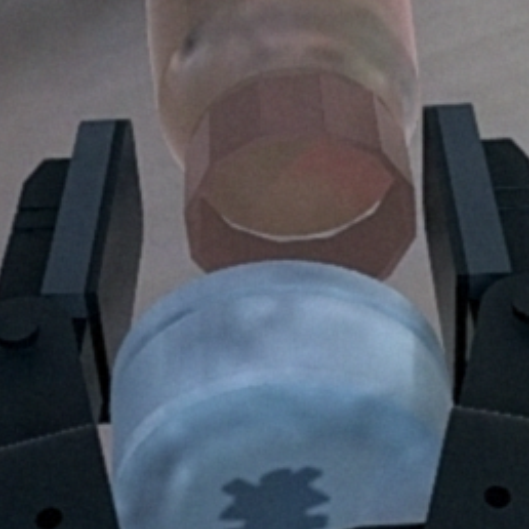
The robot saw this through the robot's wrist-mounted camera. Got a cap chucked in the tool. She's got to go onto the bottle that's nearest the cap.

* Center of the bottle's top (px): [301, 224]
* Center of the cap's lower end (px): [280, 384]
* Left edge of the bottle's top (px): [183, 231]
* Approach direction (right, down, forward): [-0.06, -0.51, 0.86]
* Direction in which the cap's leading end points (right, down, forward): [-0.06, -0.51, 0.86]
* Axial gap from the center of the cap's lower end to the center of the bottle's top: 37.3 mm
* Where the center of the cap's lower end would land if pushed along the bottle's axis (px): [273, 187]
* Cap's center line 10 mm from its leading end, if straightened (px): [283, 451]
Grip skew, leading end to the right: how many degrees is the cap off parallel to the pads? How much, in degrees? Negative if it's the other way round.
-1
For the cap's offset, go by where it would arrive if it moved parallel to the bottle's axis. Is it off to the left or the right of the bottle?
left
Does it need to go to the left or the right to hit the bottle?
right
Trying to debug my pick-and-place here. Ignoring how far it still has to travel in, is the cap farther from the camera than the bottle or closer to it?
Closer
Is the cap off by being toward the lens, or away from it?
Toward the lens, 7.4 mm.
